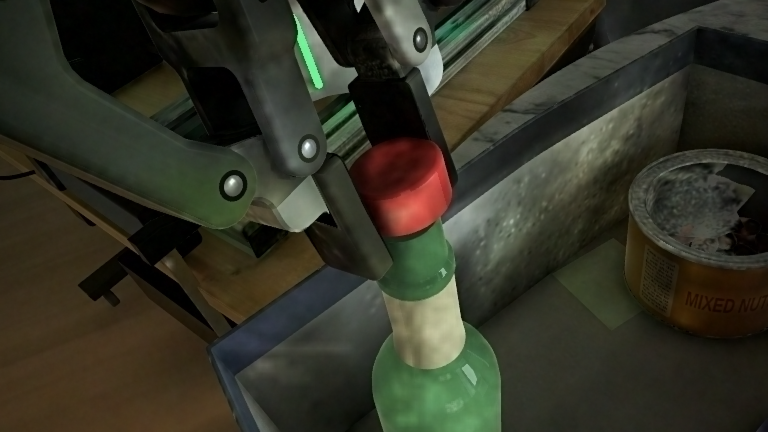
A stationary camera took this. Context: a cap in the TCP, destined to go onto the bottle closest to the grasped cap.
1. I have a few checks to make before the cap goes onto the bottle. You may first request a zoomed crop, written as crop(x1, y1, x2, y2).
crop(330, 110, 490, 270)
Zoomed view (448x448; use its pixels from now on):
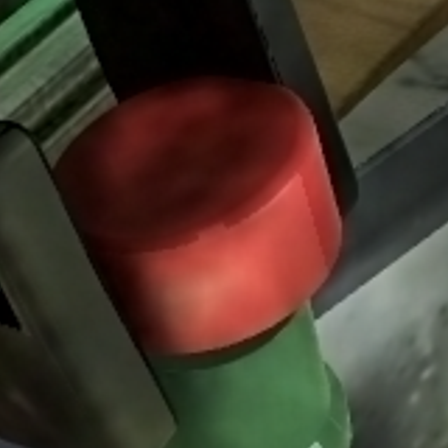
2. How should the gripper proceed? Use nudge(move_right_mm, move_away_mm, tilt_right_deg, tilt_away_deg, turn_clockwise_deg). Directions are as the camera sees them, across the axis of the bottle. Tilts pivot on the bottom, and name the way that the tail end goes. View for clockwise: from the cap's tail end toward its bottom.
nudge(-2.0, 0.2, 4, -3, 0)
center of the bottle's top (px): (199, 293)
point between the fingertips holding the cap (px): (181, 320)
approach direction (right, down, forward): [0.22, 0.71, 0.67]
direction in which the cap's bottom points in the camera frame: [0.29, 0.72, 0.63]
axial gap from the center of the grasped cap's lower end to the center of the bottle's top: 4 mm
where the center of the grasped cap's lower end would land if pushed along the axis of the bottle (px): (218, 289)
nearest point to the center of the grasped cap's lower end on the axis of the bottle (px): (191, 263)
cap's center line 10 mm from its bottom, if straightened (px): (190, 180)
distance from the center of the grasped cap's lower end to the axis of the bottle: 2 mm
